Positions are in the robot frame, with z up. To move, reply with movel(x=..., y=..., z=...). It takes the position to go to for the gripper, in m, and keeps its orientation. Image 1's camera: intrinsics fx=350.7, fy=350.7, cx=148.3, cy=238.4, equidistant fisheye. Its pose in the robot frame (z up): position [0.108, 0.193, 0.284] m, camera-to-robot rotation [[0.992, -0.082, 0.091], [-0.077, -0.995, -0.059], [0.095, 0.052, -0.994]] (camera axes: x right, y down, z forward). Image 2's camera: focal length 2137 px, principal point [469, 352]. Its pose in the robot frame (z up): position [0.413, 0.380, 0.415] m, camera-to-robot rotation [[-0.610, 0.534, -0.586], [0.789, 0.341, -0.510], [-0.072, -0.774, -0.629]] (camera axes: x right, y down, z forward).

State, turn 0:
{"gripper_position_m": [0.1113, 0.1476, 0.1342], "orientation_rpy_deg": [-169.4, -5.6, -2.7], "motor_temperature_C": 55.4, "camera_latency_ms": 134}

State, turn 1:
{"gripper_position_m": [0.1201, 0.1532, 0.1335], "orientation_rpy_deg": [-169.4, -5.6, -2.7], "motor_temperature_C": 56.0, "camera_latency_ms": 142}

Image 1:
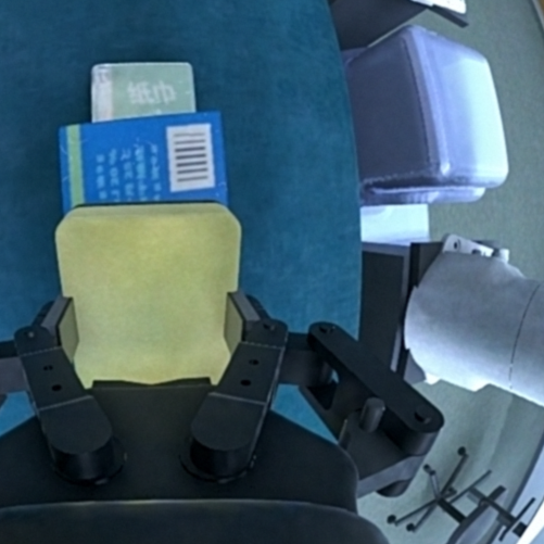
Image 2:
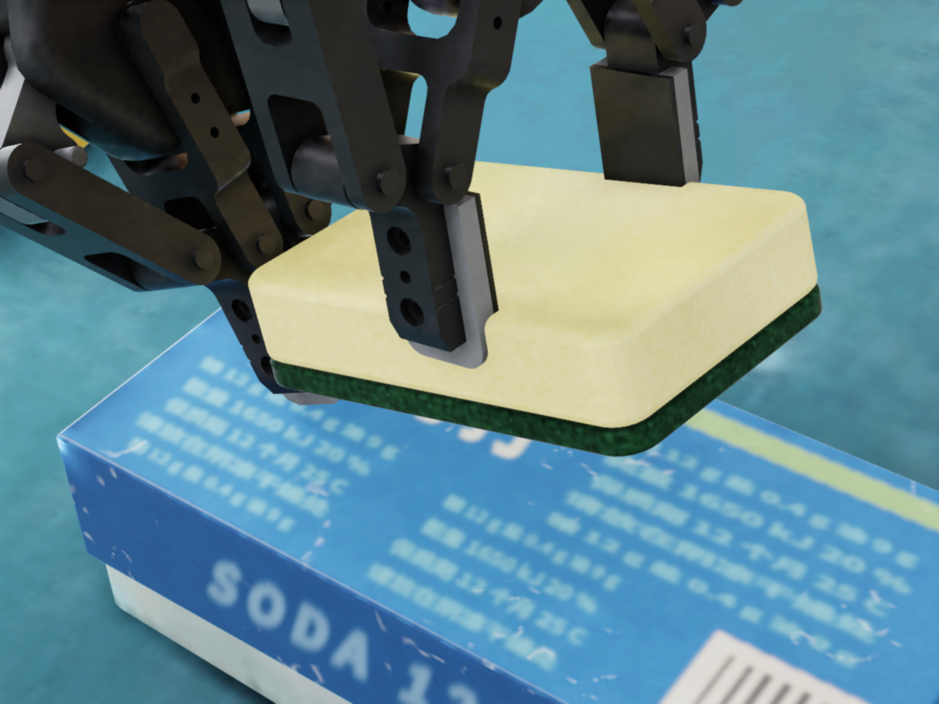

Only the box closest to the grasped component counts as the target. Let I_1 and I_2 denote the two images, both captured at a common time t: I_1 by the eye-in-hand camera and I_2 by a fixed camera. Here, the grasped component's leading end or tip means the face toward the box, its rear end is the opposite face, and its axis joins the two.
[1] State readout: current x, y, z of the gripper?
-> [0.1201, 0.1532, 0.1335]

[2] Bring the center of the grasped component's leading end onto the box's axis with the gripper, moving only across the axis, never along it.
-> movel(x=0.1266, y=0.1528, z=0.1335)
